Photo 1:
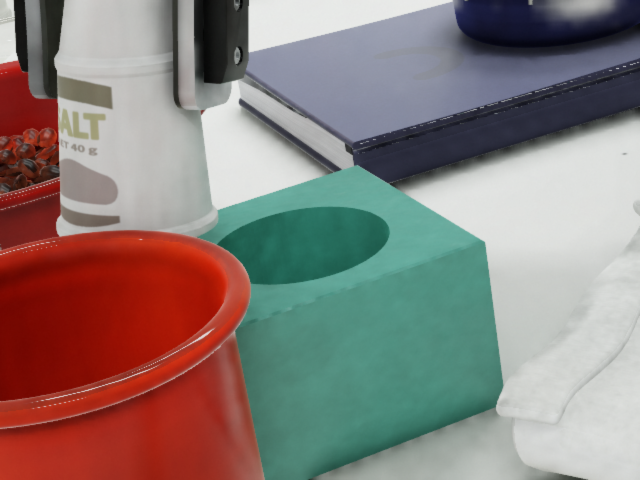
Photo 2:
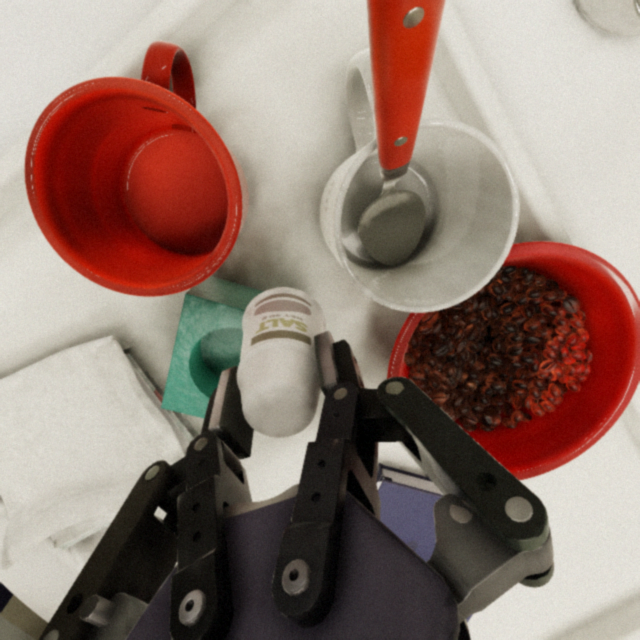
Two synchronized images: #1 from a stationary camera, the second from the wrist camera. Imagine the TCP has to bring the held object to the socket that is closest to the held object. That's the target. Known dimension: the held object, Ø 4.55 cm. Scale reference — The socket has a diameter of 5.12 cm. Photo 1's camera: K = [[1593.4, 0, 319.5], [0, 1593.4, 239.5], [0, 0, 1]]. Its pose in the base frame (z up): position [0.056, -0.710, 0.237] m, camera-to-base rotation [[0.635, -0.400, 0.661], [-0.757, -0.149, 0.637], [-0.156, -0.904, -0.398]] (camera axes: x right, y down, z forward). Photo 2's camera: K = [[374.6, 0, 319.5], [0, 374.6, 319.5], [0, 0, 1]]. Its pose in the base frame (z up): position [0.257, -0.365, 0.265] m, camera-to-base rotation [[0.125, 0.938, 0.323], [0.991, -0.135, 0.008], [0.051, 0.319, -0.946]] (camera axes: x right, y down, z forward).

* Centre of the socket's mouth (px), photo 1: (299, 243)
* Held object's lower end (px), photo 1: (138, 225)
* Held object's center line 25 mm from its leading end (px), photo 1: (131, 139)
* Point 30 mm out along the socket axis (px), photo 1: (282, 145)
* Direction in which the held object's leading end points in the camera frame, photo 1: [0.04, 0.96, 0.29]
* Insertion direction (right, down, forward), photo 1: [0.16, 0.90, 0.40]
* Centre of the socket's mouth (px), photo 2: (232, 367)
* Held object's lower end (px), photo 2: (284, 325)
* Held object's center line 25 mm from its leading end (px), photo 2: (283, 349)
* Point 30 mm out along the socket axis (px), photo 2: (222, 392)
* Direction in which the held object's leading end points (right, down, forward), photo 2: [-0.06, -0.47, 0.88]
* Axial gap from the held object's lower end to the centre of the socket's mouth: 11.4 mm
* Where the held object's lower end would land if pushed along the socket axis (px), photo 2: (285, 318)
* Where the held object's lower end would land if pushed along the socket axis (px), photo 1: (146, 261)

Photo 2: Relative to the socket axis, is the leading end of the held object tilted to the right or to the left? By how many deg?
Left, 3°

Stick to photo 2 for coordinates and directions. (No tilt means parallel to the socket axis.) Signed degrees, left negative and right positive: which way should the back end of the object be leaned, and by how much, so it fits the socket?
-3°

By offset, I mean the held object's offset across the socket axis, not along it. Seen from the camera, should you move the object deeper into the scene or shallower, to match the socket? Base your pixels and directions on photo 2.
Deeper

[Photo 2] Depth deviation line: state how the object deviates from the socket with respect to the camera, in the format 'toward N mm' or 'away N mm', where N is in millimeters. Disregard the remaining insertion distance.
toward 38.8 mm

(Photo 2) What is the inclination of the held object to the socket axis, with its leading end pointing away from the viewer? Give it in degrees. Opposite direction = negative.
-9

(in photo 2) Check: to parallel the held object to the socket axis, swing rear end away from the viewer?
No
